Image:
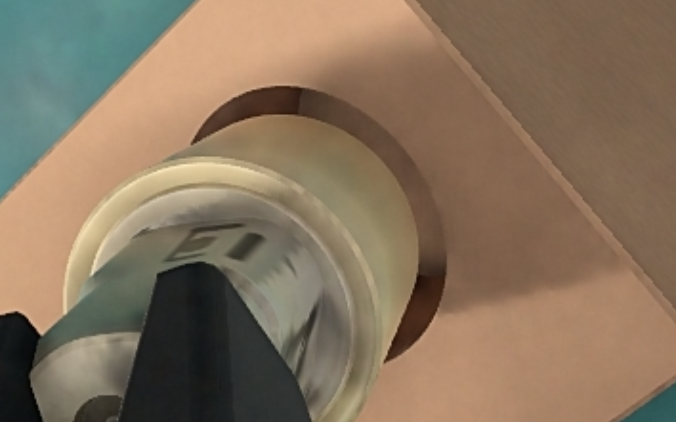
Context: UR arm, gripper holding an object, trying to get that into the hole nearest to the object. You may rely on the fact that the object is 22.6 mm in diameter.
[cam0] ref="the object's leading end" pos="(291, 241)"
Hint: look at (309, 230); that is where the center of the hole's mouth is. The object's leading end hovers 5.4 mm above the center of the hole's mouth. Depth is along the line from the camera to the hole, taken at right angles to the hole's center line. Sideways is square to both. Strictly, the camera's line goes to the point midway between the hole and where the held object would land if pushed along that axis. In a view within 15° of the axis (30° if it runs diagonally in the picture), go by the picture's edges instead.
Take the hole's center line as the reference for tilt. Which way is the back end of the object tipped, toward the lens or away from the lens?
Toward the lens

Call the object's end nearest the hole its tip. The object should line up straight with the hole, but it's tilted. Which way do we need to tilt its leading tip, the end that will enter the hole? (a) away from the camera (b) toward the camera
b
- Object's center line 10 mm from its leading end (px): (256, 279)
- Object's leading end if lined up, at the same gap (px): (274, 256)
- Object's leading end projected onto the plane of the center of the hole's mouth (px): (325, 215)
